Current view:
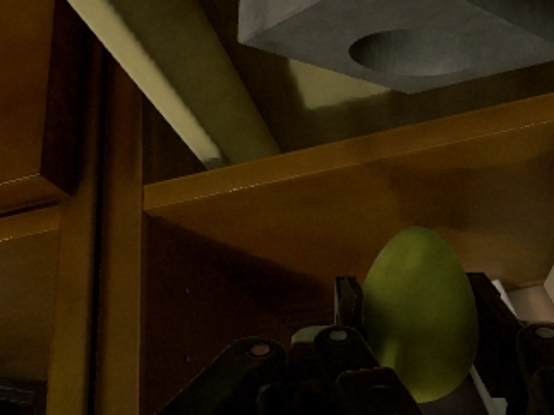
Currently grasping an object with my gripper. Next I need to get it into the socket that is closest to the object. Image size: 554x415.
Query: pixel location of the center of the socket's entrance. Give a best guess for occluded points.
(415,55)
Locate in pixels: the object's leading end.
(417,228)
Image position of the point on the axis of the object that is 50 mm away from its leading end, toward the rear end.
(413,388)
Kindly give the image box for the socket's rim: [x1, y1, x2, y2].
[348, 28, 485, 75]
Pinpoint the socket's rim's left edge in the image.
(348,54)
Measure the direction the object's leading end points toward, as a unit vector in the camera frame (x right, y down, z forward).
[0.06, -0.97, 0.21]
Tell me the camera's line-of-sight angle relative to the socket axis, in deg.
72°
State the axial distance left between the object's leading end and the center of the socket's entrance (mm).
49.6 mm
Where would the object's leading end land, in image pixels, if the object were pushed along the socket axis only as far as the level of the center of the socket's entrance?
(433,63)
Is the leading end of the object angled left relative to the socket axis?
Yes
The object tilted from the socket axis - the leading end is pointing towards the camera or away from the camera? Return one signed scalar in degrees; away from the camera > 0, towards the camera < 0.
19
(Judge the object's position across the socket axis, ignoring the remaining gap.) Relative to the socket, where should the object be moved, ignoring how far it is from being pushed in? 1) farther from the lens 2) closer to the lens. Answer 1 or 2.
2
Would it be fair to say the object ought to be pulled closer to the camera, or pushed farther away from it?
pulled
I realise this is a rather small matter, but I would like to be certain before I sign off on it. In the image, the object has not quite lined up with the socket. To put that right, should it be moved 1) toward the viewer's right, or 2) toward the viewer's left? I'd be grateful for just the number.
2
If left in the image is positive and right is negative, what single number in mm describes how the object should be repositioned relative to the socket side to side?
+5.5 mm
